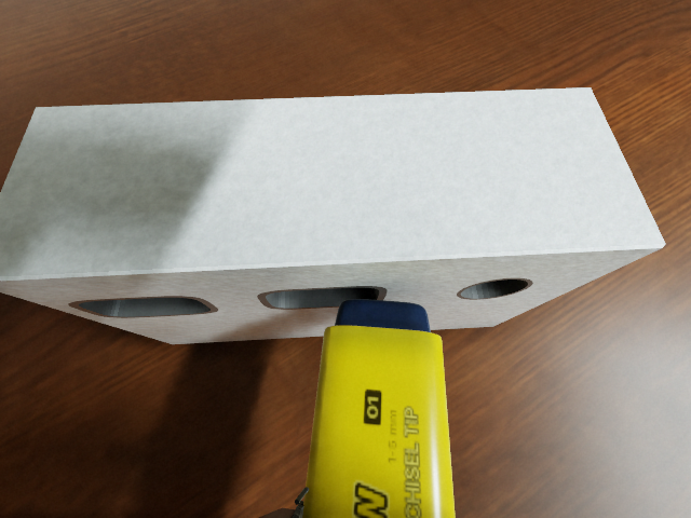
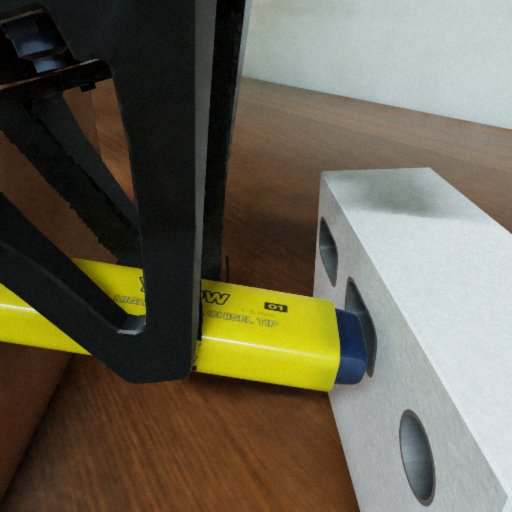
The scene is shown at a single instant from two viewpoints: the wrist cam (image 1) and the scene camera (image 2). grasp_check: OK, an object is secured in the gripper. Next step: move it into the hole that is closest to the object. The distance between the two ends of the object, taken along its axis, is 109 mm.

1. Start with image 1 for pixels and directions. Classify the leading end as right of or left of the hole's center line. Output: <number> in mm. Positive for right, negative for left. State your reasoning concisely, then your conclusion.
Leading end at (381, 306), hole at (323, 298)
Gap along the axis ≈ 3.4 mm
Pushed straight in, it lands at (380, 292)
Its miss has a component of 57.2 px right
Scale that way ≈ 4.36 px/mm
Offset = 57.2 / 4.36 = 13.1 mm
So: 13.1
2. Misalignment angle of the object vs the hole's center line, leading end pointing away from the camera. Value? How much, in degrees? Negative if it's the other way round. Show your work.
If it were straight, the object would be seen about 76° from end-on
It's seen about 66° from end-on
Its rear end leans 76 - 66 = 10° closer to the camera, so its leading end points farther from the camera
So: 10
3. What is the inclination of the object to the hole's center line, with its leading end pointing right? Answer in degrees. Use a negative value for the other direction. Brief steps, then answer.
Leading end at (381, 306)
30 mm back along its center line: (377, 466)
If it were straight, that would be at (397, 464)
The difference has a component of 21.9 px left
At about 5.57 px/mm, that's 21.9 / 5.57 = 3.9 mm
Its rear end leans asin(3.9 / 30) = 7° that way, so its leading end points right
So: 7
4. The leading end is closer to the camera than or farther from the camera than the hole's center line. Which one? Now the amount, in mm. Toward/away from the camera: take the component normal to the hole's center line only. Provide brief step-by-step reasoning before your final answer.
Image 1: leading end at (381, 306), hole at (323, 298)
Image 2: leading end at (360, 348), hole at (358, 323)
Let g be the gap along the axis, d the offset away from image 1's camera, and s the offset to the right in image 1
s ≈ 13.1 mm
In image 1 it looks 2.3 mm out along the axis: 0.96 g + 0.27 d - 0.02 s = 2.3
In image 2 it looks 5.8 mm across the axis (down is positive): 0.8 d + 0.59 s = 5.8
Solving: g = 3.3 mm, d = -2.4 mm
So: Closer, 2.4 mm
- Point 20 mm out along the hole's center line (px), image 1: (326, 391)
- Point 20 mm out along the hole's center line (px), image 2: (283, 327)
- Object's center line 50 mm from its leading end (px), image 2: (151, 314)
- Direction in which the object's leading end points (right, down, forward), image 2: [0.99, 0.16, 0.01]
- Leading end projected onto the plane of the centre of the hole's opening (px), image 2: (374, 347)
